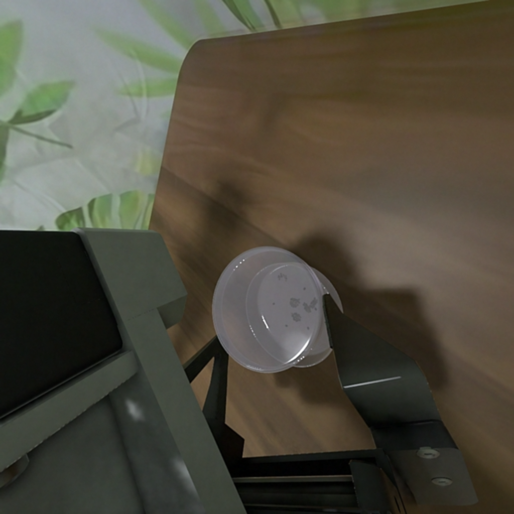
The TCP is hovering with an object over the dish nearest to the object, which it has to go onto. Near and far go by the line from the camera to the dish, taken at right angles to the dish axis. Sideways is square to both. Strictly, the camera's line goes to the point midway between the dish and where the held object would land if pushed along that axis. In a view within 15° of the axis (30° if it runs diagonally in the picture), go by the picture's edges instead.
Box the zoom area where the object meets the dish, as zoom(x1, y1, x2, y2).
zoom(190, 220, 420, 450)
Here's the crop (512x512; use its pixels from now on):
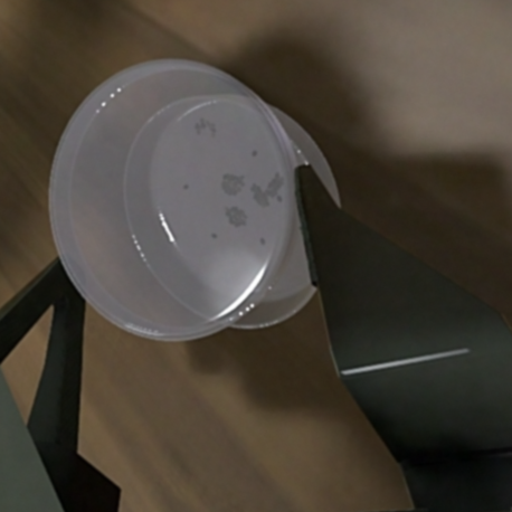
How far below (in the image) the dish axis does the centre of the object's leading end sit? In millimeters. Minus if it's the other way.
-13
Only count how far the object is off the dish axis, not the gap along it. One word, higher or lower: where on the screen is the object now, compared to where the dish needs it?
higher
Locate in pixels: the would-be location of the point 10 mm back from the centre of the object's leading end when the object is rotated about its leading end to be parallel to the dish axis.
[152, 195]
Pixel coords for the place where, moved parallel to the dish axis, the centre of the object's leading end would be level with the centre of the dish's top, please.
[194, 177]
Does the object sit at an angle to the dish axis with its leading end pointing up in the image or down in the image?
Down
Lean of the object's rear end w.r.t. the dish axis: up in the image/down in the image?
Up
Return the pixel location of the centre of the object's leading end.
[169, 188]
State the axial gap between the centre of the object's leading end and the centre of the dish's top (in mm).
17 mm
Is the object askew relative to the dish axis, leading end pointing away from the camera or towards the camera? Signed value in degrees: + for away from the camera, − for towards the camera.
16
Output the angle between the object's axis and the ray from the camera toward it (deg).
26°
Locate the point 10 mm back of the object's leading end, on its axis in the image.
[156, 187]
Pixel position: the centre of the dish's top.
[209, 209]
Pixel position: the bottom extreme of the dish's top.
[266, 327]
